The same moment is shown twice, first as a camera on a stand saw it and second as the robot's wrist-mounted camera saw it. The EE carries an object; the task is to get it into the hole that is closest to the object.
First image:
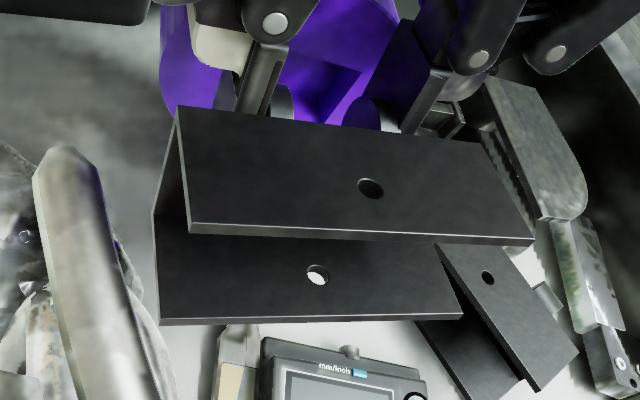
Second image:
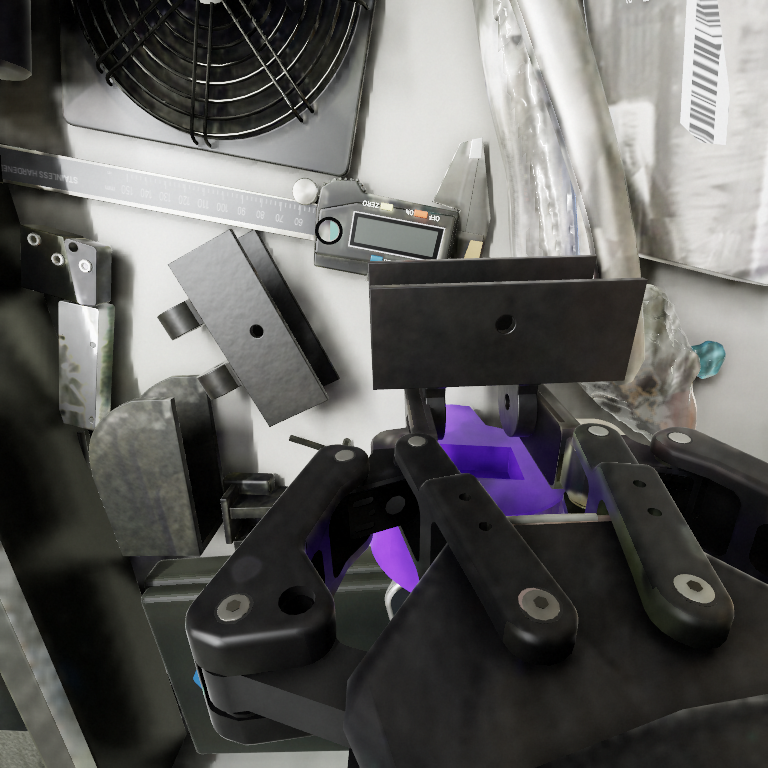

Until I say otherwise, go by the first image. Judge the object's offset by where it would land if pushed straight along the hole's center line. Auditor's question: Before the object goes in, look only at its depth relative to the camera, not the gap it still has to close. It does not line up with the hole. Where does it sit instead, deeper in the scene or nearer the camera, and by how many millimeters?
Nearer the camera, 6.7 mm

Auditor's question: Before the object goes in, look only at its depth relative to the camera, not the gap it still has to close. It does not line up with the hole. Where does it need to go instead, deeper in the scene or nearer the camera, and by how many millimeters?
Deeper in the scene, 6.7 mm

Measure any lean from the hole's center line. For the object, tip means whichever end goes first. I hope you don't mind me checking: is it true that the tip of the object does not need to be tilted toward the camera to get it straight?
No

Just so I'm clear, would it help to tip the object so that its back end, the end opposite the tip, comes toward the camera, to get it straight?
No

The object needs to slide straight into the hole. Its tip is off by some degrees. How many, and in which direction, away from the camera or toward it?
5.6 degrees, away from the camera.

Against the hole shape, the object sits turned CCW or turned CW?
CCW

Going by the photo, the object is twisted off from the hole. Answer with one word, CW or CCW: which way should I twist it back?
CW

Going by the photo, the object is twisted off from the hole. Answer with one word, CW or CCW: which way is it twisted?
CCW

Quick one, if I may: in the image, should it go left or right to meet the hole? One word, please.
left

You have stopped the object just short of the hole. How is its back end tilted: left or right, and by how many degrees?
Right, 5.8°
